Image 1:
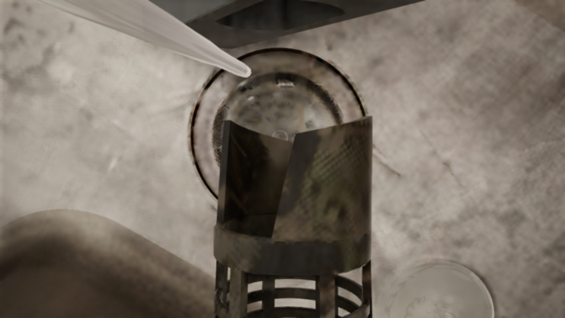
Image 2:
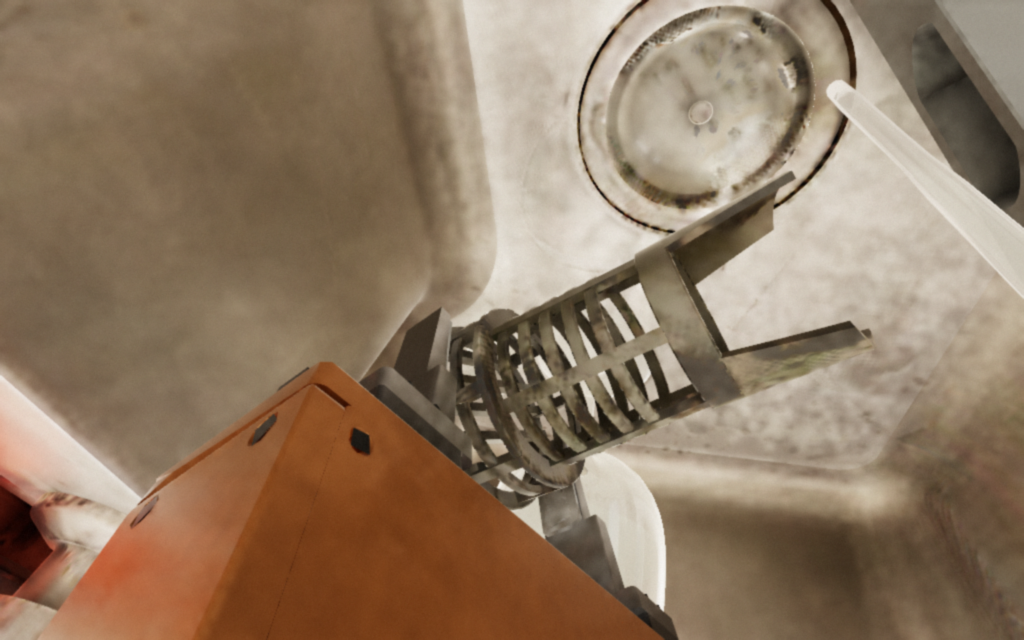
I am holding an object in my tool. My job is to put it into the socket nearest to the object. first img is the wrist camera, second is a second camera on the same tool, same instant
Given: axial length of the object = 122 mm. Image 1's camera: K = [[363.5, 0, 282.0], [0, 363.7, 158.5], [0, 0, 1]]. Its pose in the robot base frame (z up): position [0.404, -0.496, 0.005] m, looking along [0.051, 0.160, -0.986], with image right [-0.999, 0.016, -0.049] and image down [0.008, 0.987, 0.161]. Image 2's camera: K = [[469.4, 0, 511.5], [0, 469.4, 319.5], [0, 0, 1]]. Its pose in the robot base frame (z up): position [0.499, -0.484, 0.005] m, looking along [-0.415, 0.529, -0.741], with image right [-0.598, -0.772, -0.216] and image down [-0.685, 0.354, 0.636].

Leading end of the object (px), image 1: [293, 118]
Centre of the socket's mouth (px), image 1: [277, 17]
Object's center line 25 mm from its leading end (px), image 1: [292, 192]
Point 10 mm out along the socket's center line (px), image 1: [278, 43]
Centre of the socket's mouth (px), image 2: [959, 119]
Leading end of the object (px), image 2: [833, 255]
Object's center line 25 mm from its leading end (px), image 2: [740, 298]
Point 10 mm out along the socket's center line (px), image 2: [913, 140]
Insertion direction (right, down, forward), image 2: [0.77, -0.35, -0.53]
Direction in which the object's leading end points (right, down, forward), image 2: [0.81, -0.44, -0.40]
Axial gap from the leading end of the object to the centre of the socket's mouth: 38 mm
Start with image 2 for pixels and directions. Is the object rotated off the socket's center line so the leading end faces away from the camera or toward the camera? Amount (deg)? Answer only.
8.1 degrees away
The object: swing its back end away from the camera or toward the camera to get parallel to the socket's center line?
Away
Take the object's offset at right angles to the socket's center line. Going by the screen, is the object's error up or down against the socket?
The error is down on the screen.
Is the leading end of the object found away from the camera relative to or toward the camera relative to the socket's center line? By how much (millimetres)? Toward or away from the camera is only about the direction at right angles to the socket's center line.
20 mm toward
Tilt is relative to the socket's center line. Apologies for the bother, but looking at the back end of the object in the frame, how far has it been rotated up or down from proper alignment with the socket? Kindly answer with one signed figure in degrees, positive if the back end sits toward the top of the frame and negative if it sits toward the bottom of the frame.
-4.1°
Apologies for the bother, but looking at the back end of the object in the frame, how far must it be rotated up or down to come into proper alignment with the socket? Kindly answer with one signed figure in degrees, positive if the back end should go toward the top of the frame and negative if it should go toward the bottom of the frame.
+4.1°
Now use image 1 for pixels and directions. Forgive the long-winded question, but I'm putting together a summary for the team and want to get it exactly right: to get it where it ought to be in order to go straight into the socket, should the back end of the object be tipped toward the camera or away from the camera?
Away
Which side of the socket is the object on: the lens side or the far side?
the lens side
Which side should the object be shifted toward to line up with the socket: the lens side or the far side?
the far side
